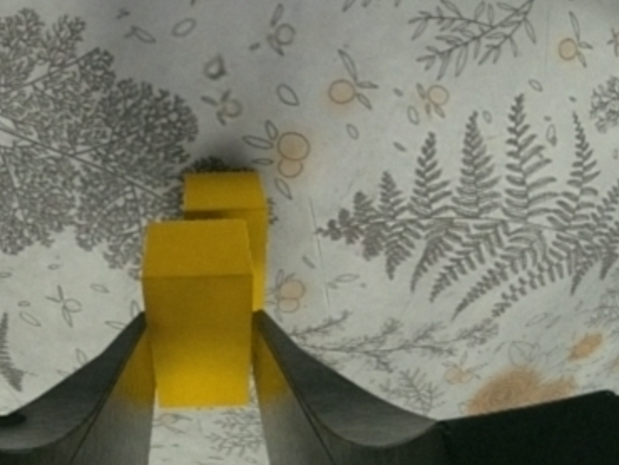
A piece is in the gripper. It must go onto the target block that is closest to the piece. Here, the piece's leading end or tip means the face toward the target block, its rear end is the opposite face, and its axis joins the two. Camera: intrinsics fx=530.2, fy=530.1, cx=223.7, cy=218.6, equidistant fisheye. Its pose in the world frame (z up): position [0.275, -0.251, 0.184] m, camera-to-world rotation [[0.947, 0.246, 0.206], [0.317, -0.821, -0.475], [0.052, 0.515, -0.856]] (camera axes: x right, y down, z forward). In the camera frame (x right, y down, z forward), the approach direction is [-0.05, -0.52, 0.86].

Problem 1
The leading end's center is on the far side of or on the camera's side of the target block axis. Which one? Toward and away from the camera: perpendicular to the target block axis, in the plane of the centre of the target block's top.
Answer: camera's side
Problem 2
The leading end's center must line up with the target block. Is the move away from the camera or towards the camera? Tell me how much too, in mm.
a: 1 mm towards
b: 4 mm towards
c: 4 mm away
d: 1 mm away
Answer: c
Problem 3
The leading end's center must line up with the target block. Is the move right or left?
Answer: right
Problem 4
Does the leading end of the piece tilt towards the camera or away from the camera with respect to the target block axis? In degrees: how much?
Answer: 1° towards
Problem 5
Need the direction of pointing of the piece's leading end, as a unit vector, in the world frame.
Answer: [0.00, 0.02, -1.00]
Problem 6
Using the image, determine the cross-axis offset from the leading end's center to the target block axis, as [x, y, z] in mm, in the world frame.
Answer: [9.5, -0.8, 0.0]
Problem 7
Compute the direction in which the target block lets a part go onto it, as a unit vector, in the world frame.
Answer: [0.00, 0.00, -1.00]
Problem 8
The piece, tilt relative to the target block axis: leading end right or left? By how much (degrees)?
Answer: 0°
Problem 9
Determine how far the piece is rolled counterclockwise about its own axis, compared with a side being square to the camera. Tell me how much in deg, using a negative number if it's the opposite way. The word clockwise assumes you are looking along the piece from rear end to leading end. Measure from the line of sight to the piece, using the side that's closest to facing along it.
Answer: 1
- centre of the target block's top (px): [226, 277]
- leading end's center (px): [199, 290]
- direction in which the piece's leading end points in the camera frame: [-0.05, -0.53, 0.84]
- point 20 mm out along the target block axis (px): [230, 319]
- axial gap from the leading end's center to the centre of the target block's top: 11 mm
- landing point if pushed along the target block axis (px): [198, 268]
